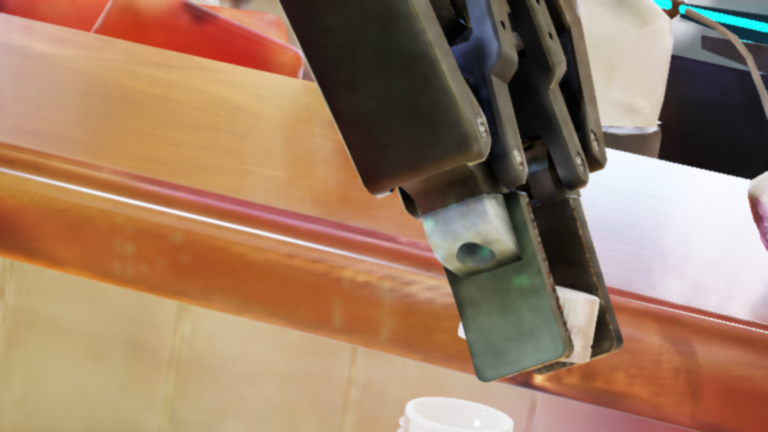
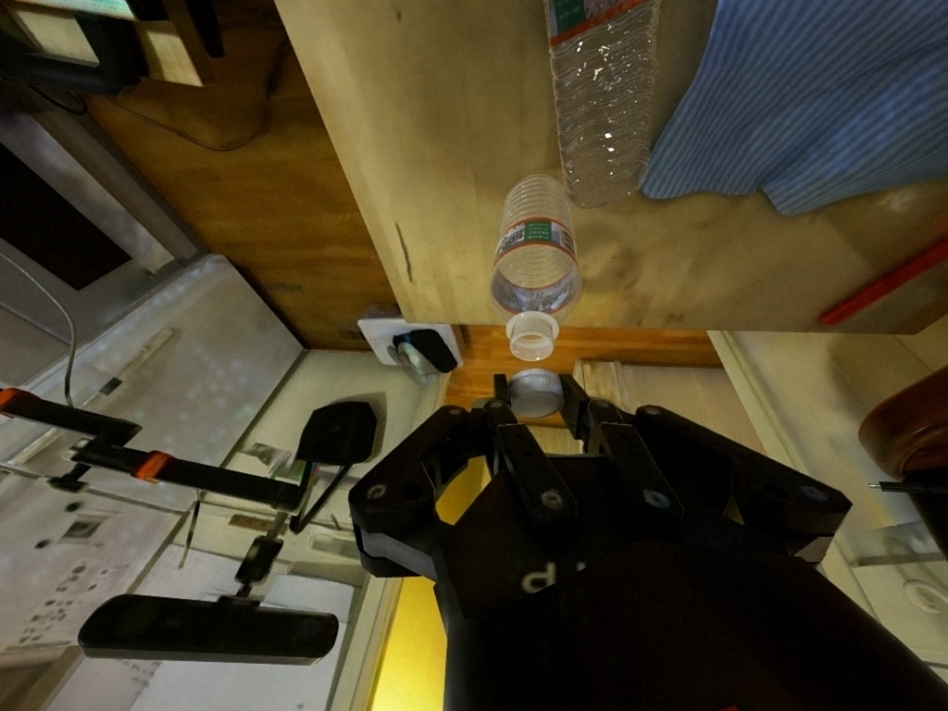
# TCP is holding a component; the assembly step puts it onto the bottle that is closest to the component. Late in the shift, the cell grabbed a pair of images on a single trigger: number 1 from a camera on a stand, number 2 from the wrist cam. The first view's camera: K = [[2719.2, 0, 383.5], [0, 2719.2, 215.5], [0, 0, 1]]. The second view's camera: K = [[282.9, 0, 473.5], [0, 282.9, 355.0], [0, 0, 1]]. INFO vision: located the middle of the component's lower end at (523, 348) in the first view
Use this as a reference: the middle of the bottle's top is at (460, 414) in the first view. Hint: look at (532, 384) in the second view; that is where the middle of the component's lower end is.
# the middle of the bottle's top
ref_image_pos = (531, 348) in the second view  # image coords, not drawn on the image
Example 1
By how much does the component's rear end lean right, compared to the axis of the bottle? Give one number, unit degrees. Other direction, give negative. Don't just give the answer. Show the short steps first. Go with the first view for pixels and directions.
Leading end at (523, 348)
10 mm back along its center line: (531, 305)
If it were straight, that would be at (530, 306)
The difference has a component of 0.8 px right
At about 4.46 px/mm, that's 0.8 / 4.46 = 0.2 mm
Its rear end leans asin(0.2 / 10) = 1° that way, so its leading end points left
Answer: 1

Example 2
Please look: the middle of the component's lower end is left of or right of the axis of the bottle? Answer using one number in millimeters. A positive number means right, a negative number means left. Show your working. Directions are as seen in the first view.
Leading end at (523, 348), bottle at (460, 414)
Gap along the axis ≈ 18.1 mm
Pushed straight on, it lands at (509, 424)
Its miss has a component of 49.8 px right
Scale that way ≈ 4.41 px/mm
Offset = 49.8 / 4.41 = 11.3 mm
Answer: 11.3

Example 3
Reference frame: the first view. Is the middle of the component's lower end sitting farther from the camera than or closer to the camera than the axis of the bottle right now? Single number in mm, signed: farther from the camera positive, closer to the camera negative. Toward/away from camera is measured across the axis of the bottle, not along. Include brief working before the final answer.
The first view: leading end at (523, 348), bottle at (460, 414)
The second view: leading end at (532, 384), bottle at (531, 348)
Let g be the gap along the axis, d the offset away from the first view's camera, and s the offset to the right in the first view
s ≈ 11.3 mm
In the first view it looks 17.1 mm out along the axis: 0.96 g + 0.28 d = 17.1
In the second view it looks 1.7 mm across the axis (right is positive): 0.98 d + 0.21 s = 1.7
Solving: g = 18.0 mm, d = -0.7 mm
Answer: -0.7

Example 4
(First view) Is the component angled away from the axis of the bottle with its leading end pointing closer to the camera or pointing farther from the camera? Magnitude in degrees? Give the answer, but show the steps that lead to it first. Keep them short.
If it were straight, the component would be seen about 75° from end-on
It's seen about 84° from end-on
Its rear end leans 84 - 75 = 9° farther from the camera, so its leading end points closer to the camera
Answer: 9° closer
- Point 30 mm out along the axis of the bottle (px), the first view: (483, 288)
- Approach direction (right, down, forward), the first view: [-0.17, 0.96, 0.22]
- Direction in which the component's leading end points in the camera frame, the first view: [-0.20, 0.98, 0.06]
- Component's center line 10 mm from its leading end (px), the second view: (535, 398)
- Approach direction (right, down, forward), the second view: [0.16, -0.76, 0.63]
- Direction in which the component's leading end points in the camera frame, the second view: [0.00, -0.75, 0.66]
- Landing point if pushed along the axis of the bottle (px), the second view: (533, 360)

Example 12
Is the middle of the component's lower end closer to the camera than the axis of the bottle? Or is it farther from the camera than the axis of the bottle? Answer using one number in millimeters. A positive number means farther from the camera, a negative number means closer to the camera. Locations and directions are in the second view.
11.2

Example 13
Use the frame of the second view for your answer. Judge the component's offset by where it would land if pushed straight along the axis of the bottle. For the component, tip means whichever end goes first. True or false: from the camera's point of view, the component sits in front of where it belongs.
False
